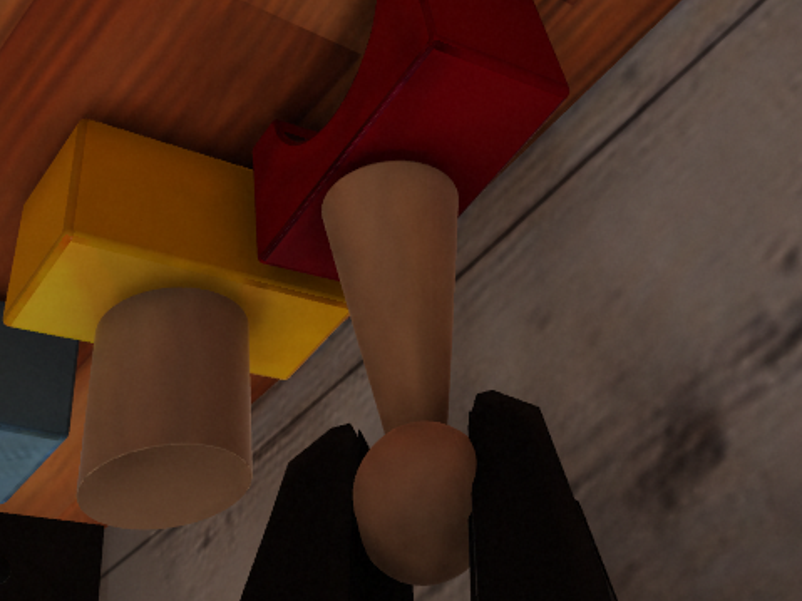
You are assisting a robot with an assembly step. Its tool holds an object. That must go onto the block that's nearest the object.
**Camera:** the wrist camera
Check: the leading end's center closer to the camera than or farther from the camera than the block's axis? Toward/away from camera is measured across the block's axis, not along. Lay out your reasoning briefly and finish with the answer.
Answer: Leading end at (390, 203), block at (409, 183)
Gap along the axis ≈ 2.3 mm
Pushed straight on, it lands at (388, 193)
Its miss has a component of 5.7 px farther from the camera
Scale that way ≈ 3.61 px/mm
Offset = 5.7 / 3.61 = 1.6 mm
Answer: Farther

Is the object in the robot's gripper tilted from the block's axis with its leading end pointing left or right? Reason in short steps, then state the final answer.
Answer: Leading end at (390, 203)
50 mm back along its center line: (424, 498)
If it were straight, that would be at (443, 490)
The difference has a component of 20.8 px left
At about 7.31 px/mm, that's 20.8 / 7.31 = 2.8 mm
Its back end leans asin(2.8 / 50) = 3° that way, so its leading end points right
Answer: Right

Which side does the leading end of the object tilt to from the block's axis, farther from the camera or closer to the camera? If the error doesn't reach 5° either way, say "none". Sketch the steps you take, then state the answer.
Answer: If it were straight, the object would be seen about 51° from end-on
It's seen about 53° from end-on
Its back end leans 53 - 51 = 2° farther from the camera, so its leading end points closer to the camera
Answer: none

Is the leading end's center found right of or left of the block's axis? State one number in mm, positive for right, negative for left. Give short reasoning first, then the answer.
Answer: Leading end at (390, 203), block at (409, 183)
Gap along the axis ≈ 2.3 mm
Pushed straight on, it lands at (388, 193)
Its miss has a component of 22.8 px left
Scale that way ≈ 5.6 px/mm
Offset = 22.8 / 5.6 = 4.1 mm
Answer: -4.1
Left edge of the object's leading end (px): (322, 215)
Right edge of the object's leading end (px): (457, 192)
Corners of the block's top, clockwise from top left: (433, 41), (574, 95), (390, 296), (254, 265)
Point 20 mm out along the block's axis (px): (429, 278)
